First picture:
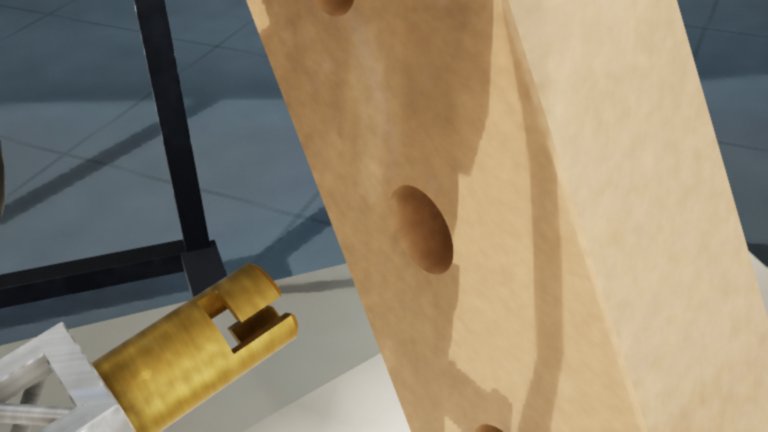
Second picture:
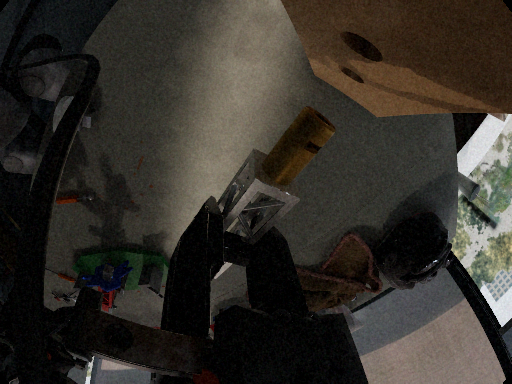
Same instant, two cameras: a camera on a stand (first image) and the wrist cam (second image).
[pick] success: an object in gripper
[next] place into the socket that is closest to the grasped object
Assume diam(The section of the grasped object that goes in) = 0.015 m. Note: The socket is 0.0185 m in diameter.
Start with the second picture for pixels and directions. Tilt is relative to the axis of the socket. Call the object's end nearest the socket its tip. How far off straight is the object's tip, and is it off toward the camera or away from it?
8°, toward the camera
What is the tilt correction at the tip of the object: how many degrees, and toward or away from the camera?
8° away from the camera
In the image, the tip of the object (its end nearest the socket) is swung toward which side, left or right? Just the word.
right
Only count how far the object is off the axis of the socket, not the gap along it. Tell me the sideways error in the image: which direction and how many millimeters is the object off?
Right, 2 mm
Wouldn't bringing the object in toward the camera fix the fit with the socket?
No
